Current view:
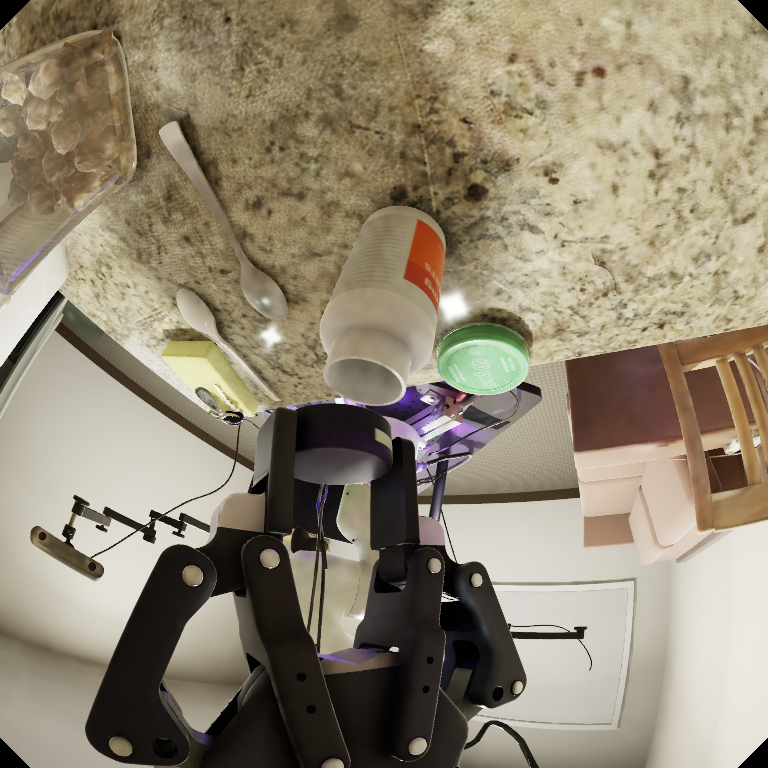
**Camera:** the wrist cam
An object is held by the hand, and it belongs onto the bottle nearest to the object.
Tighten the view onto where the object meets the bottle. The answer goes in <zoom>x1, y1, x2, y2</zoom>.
<zoom>260, 330, 460, 530</zoom>
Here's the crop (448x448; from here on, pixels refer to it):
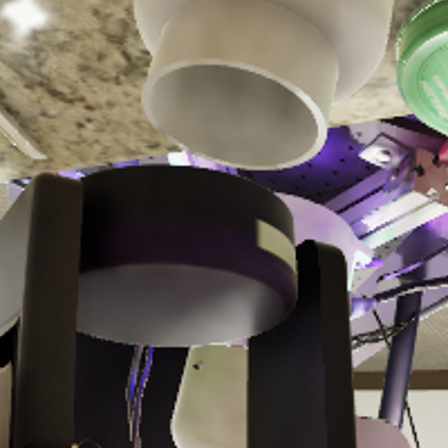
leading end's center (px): [167, 225]
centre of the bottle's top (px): [232, 119]
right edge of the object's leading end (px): [290, 233]
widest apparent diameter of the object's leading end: 252 px
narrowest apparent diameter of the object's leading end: 111 px
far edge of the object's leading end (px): [157, 273]
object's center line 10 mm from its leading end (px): [166, 284]
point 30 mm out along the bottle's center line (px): [192, 271]
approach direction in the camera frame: [0.19, -0.81, 0.55]
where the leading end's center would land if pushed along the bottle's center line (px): [204, 98]

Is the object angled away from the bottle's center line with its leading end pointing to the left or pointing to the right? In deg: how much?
13° left

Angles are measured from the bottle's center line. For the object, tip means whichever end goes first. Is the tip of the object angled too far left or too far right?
Too far left

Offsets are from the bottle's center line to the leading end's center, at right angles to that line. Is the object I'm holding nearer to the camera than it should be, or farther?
It's nearer than it should be.
